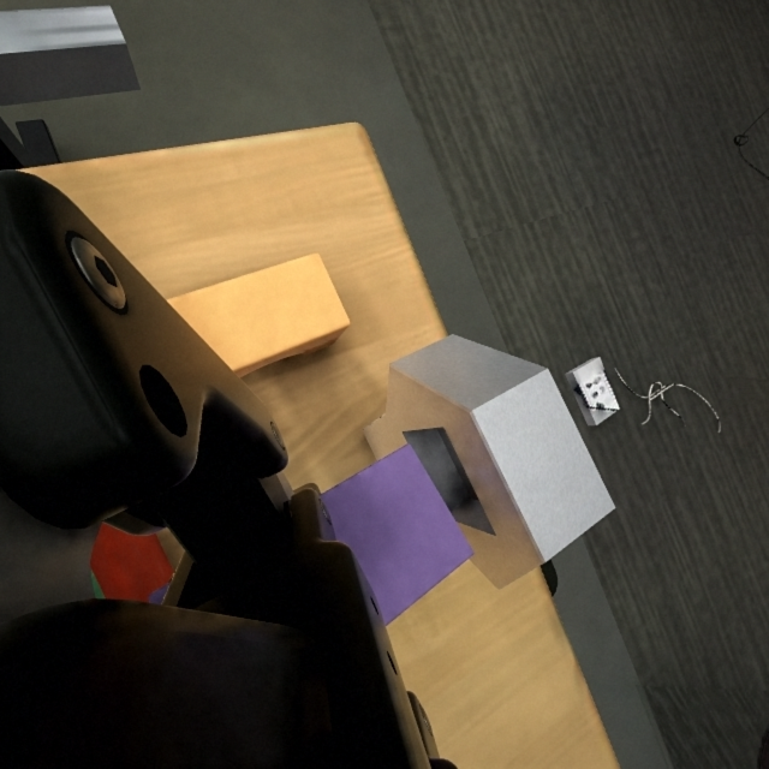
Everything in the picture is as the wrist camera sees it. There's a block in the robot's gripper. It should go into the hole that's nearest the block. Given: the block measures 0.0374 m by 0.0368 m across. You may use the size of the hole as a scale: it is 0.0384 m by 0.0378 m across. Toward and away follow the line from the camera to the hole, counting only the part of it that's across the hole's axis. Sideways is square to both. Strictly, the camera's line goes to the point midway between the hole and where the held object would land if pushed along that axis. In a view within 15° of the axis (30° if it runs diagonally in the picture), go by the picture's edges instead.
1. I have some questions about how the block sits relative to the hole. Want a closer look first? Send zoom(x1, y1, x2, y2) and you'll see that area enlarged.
zoom(310, 350, 560, 600)
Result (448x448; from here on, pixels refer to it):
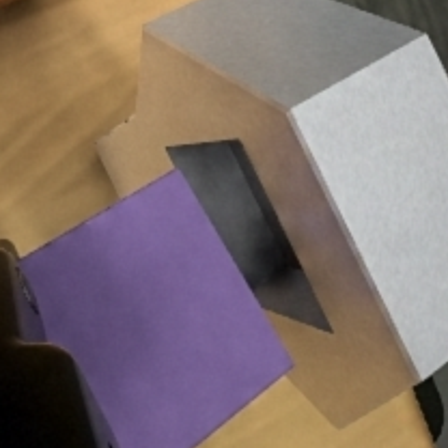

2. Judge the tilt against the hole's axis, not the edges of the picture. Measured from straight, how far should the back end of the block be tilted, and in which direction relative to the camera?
7°, away from the camera

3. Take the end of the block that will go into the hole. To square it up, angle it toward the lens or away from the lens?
Toward the lens

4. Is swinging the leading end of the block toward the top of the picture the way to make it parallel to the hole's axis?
no

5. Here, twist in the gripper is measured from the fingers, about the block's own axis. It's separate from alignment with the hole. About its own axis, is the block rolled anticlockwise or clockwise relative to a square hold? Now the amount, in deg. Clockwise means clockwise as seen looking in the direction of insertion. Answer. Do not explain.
14° anticlockwise

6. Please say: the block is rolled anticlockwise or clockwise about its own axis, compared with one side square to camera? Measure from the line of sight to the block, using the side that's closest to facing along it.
clockwise

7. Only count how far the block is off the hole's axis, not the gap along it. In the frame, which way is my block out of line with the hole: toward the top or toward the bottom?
bottom

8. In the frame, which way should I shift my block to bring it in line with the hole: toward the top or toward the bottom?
top

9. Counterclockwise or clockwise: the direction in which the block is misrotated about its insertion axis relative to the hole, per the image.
counterclockwise

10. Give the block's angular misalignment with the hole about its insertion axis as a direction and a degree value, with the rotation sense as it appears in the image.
anticlockwise 11 deg

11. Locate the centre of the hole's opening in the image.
(238, 228)

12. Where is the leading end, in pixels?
(191, 276)

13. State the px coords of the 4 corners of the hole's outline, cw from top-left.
(164, 146), (239, 138), (334, 334), (238, 299)

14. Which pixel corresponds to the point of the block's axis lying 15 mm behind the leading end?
(127, 319)

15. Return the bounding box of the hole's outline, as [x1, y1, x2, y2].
[164, 138, 334, 334]

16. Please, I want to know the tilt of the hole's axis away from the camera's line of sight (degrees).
69

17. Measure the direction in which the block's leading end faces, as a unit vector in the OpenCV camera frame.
[0.81, -0.39, 0.45]

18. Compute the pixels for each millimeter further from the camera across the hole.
1.8

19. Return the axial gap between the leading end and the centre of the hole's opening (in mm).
14.0

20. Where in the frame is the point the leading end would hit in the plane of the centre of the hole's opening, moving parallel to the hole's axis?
(251, 239)

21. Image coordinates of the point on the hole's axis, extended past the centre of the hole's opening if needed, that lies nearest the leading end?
(180, 264)

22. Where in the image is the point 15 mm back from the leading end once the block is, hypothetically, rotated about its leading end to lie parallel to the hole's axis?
(123, 318)

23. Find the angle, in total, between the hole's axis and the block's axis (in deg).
7
